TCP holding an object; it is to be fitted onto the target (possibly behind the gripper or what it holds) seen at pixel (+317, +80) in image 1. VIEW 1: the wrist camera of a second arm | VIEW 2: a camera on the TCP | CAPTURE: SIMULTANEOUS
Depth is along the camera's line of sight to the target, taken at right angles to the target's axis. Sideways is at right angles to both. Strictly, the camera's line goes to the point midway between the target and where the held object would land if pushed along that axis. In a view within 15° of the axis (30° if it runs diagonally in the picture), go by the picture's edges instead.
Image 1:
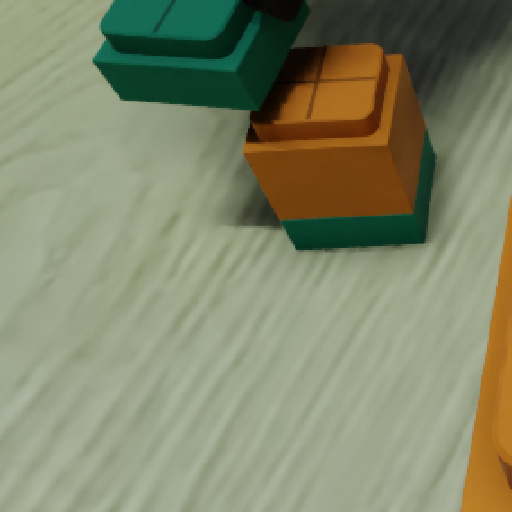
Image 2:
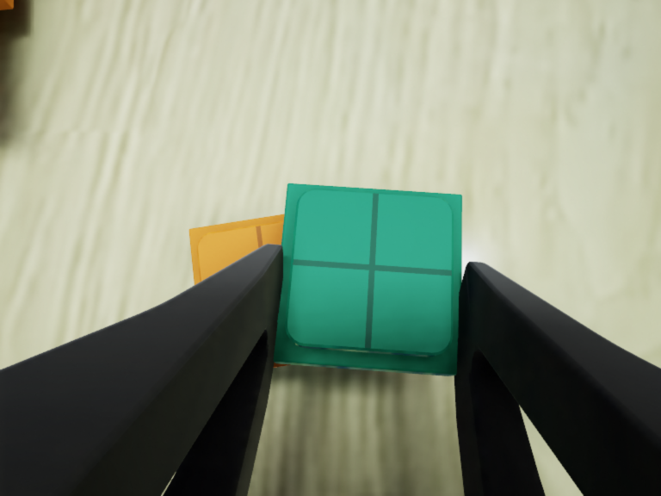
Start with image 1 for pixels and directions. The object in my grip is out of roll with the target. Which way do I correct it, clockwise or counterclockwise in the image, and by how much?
Counterclockwise, by 13°.
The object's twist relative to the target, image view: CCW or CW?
CW
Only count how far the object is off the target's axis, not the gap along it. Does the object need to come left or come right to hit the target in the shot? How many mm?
Right, 16.7 mm
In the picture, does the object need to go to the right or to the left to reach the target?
It needs to go to the right.
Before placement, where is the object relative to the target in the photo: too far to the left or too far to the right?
It's too far to the left.
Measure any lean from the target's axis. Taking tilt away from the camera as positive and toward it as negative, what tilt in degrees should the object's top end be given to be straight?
+3°
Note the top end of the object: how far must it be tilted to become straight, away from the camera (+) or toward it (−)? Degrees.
3°
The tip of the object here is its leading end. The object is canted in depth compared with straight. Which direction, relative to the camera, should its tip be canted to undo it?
Toward the camera
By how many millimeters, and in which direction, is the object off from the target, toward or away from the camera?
11.1 mm away from the camera
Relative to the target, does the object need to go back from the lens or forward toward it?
Forward toward the lens, 11.1 mm.
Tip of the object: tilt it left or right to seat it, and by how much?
Left by 4°
